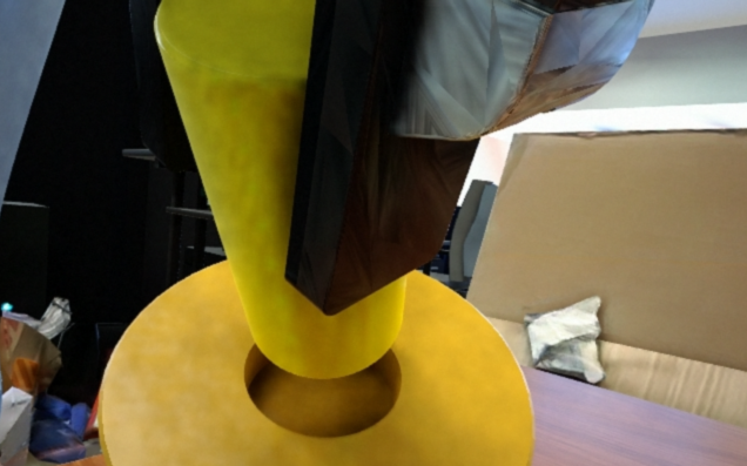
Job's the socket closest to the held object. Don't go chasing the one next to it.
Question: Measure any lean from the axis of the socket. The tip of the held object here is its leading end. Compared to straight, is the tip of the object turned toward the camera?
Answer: No
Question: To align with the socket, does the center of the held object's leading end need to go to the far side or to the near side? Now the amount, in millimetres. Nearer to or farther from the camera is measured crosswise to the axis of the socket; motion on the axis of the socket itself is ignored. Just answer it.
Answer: 6 mm to the near side
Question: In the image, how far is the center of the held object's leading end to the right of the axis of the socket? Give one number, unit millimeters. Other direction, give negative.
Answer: -1
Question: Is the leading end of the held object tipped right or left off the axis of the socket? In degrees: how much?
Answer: 6° right
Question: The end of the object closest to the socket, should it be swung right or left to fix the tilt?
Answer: It should be swung left.
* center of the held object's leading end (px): (326, 310)
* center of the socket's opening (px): (323, 370)
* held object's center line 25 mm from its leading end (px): (318, 222)
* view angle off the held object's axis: 34°
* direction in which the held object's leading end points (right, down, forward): [0.02, 0.60, 0.80]
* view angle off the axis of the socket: 41°
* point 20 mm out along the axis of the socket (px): (332, 294)
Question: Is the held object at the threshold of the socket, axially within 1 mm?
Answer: no
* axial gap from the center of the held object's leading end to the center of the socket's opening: 10 mm
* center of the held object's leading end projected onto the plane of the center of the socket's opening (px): (322, 346)
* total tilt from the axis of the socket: 15°
